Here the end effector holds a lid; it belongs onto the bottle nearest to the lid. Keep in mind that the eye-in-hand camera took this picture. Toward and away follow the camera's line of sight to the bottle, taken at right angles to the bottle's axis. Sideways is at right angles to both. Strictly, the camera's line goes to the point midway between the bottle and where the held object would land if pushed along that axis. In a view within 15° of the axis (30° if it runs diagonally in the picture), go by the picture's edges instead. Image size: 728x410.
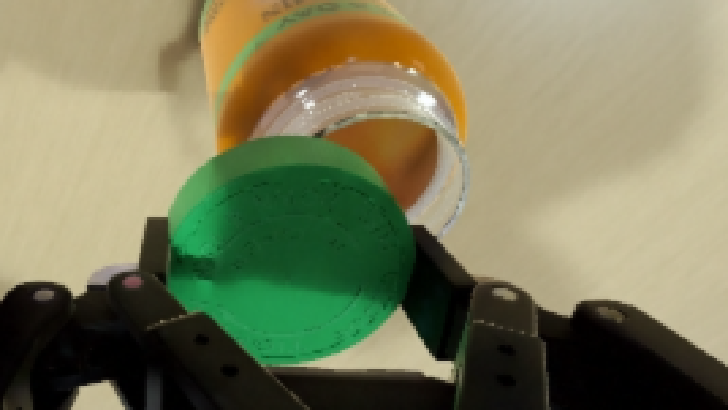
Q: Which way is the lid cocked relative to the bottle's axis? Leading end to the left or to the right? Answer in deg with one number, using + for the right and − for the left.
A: -1

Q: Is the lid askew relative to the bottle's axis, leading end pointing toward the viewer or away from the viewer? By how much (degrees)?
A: 4 degrees away

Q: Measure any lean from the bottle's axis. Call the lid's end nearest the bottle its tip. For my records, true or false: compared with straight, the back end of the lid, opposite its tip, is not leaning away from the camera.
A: True

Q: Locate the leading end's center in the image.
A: (277, 241)

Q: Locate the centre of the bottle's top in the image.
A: (367, 203)

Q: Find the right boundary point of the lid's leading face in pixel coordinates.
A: (391, 199)

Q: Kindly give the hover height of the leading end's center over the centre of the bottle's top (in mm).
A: 7.6

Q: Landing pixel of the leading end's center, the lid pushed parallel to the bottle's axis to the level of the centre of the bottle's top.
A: (274, 226)

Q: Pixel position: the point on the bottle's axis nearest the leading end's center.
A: (374, 218)

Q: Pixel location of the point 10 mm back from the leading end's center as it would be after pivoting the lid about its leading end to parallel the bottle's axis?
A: (283, 262)

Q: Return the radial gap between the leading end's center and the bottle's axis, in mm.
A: 29.3
